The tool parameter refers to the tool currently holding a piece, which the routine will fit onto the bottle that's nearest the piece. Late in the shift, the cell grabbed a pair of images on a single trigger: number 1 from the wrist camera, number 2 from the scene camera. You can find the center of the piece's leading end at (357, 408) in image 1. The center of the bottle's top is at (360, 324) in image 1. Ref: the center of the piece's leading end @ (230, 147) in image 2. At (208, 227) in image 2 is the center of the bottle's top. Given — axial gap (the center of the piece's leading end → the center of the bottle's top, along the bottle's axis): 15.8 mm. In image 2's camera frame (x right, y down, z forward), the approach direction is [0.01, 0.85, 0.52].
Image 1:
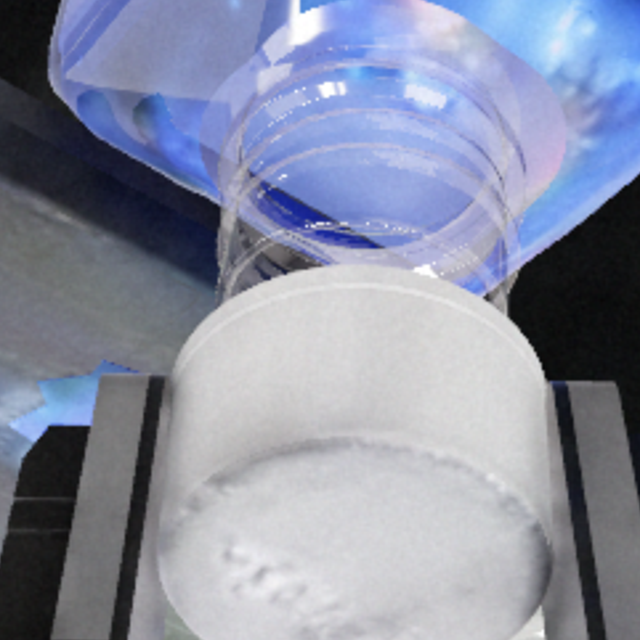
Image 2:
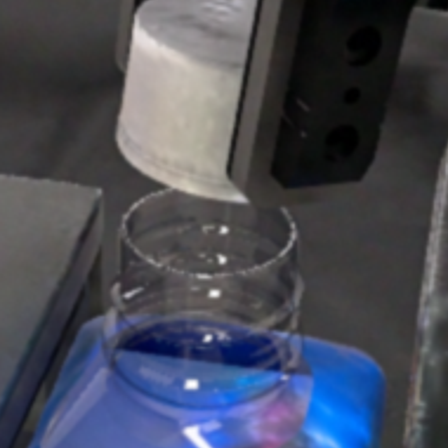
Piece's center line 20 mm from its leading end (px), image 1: (354, 549)
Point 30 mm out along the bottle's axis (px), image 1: (349, 536)
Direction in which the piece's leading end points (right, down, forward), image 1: [0.02, -0.69, 0.72]
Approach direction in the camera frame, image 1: [0.04, -0.76, 0.65]
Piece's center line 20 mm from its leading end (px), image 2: (245, 42)
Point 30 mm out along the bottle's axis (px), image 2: (212, 77)
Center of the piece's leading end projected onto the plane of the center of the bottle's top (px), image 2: (228, 223)
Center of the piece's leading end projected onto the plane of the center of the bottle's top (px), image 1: (363, 302)
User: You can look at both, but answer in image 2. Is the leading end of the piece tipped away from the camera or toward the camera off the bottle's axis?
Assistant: Toward
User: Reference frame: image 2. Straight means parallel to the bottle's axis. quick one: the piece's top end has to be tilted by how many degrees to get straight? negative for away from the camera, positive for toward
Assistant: +2°
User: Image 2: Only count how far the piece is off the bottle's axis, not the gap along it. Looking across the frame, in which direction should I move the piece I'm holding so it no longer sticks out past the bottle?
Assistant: To the left.
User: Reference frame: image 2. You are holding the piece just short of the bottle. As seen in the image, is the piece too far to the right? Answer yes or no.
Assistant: Yes
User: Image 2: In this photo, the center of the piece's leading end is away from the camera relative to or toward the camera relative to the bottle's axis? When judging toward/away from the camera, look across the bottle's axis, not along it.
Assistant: Away
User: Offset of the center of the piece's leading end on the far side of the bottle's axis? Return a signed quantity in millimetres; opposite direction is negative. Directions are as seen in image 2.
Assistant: 2
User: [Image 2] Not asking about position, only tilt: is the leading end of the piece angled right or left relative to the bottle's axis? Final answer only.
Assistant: Left
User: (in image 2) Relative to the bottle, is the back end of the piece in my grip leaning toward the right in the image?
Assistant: Yes
